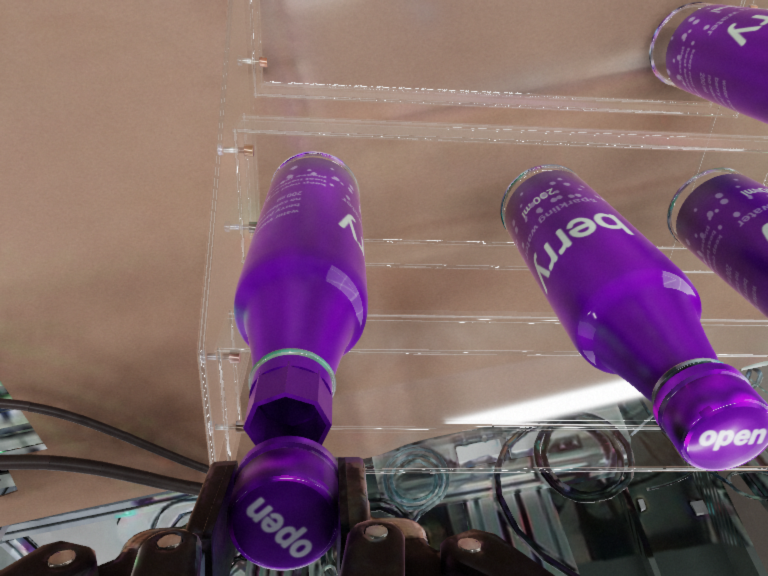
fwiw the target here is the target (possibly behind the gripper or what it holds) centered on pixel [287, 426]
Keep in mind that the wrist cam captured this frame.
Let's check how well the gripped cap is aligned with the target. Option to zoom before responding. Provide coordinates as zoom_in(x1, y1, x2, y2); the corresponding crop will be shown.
zoom_in(170, 306, 440, 576)
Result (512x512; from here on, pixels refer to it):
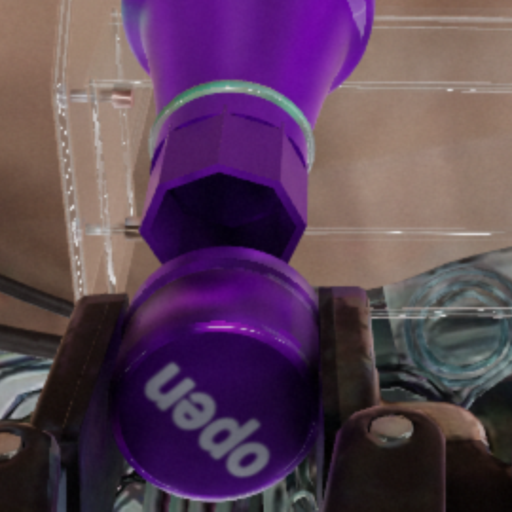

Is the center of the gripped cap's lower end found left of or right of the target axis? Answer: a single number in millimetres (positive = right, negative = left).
+2.0

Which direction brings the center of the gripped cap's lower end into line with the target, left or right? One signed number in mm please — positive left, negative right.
+2.0

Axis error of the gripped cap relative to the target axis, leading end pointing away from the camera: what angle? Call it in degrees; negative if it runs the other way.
+15

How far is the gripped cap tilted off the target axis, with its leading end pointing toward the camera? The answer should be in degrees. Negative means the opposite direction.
-15

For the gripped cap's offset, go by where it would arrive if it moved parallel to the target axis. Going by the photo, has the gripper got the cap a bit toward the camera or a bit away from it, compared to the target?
A bit away from the camera, 12.1 mm.

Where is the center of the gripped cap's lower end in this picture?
x=225, y=338

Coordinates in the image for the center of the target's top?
x=223, y=229

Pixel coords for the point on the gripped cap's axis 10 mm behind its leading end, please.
x=220, y=380

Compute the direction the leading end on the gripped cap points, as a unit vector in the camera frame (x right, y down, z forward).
[-0.08, -0.25, 0.96]

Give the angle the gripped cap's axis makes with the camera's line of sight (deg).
33°

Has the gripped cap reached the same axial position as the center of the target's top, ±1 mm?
no

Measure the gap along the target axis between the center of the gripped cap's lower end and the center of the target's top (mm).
9.1 mm

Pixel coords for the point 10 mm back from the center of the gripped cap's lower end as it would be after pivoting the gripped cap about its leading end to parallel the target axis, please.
x=219, y=395

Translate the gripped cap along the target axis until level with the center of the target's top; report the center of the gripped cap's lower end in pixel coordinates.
x=230, y=290

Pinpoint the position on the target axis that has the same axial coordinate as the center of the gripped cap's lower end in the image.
x=218, y=275

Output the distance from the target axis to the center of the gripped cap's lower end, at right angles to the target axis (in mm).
12.3 mm
